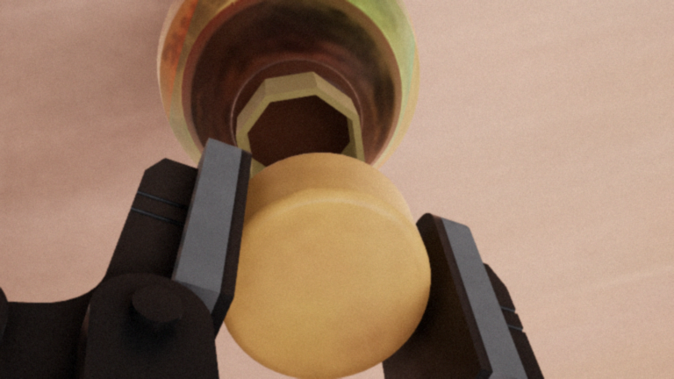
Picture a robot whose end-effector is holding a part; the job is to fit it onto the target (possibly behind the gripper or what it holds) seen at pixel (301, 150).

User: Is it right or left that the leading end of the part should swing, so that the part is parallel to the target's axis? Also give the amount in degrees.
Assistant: 1° right
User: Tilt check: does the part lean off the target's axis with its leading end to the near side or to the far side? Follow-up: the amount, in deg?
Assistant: 1° to the far side
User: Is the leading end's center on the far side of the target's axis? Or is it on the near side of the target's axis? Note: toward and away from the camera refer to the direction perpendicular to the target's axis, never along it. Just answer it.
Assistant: far side
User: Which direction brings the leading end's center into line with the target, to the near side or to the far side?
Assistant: near side
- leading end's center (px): [317, 242]
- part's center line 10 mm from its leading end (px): [323, 271]
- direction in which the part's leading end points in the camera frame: [-0.11, -0.36, 0.93]
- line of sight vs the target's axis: 19°
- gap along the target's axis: 29.7 mm
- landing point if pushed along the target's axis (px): [305, 175]
